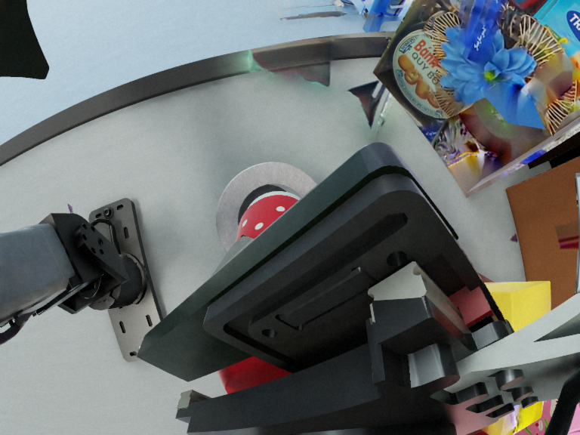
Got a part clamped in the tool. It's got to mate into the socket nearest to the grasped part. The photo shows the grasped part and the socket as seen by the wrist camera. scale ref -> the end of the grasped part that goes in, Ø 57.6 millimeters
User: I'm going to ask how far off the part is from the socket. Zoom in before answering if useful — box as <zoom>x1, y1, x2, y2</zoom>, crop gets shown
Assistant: <zoom>220, 130, 340, 250</zoom>
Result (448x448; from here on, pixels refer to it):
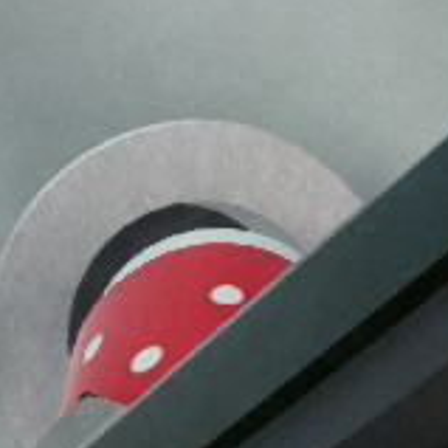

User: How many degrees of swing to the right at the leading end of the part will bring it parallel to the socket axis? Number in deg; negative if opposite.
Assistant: -9

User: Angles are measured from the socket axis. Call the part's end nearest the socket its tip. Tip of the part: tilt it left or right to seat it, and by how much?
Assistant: Left by 9°

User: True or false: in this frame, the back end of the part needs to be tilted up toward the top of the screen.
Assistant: True

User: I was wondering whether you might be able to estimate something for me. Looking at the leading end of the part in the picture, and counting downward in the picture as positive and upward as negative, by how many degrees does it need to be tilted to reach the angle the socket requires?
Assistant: +25°
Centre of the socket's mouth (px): (203, 336)
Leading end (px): (218, 343)
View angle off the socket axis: 11 degrees

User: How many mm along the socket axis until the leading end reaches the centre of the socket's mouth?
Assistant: Hard to tell from nearly end-on: roughly 0 to 20 mm. A look from the side would help.
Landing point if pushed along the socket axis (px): (207, 336)
